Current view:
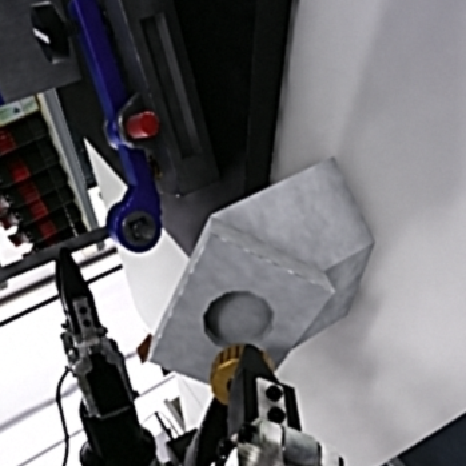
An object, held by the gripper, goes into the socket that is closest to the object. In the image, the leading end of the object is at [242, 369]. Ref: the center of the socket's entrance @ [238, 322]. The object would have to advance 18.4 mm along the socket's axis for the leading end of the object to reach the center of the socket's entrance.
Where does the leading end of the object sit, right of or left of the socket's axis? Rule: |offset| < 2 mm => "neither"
neither
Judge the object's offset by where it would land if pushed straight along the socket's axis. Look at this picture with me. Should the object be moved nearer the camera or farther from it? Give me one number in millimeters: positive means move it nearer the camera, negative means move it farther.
+13.9 mm
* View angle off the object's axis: 37 degrees
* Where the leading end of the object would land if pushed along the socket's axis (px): [240, 346]
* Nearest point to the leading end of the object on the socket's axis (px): [240, 344]
